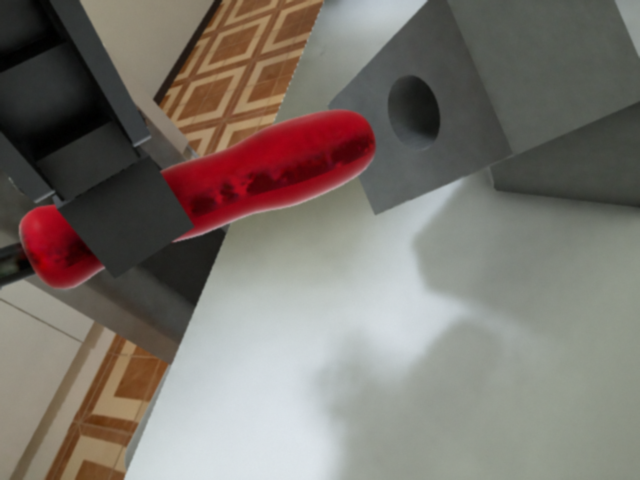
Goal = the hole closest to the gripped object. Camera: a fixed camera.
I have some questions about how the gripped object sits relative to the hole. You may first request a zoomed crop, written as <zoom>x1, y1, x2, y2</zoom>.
<zoom>130, 0, 510, 380</zoom>
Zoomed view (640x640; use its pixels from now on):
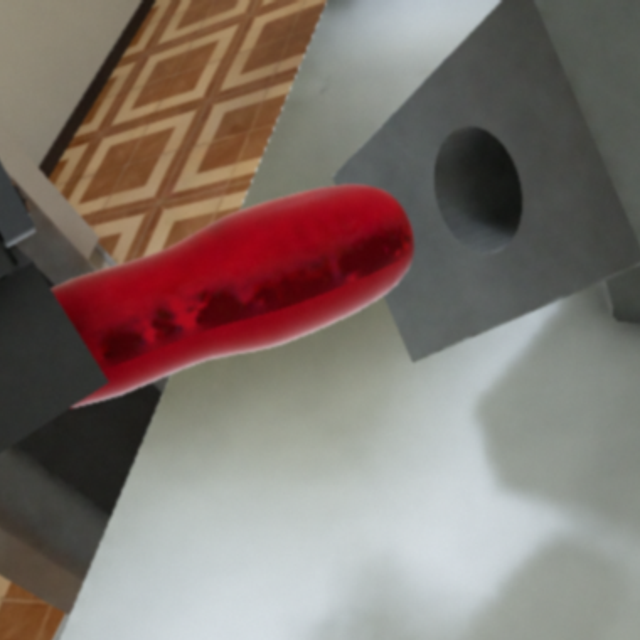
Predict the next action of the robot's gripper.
Move the gripped object 0.16 cm toward the top of the picture and 0.22 cm nearer to the camera. Then push it straight in.
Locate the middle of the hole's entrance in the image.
x=475, y=191
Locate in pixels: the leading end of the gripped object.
x=396, y=229
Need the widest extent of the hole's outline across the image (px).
130 px
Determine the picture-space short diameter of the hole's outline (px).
85 px
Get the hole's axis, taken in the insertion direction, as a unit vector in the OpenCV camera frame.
[0.83, -0.36, 0.43]
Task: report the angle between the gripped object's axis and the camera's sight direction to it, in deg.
56°
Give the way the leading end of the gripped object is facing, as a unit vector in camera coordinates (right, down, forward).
[0.83, -0.37, 0.41]
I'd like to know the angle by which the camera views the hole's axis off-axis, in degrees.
50°
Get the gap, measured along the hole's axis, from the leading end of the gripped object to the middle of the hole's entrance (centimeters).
1.52 cm
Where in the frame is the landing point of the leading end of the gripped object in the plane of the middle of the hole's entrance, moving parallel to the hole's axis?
x=469, y=204
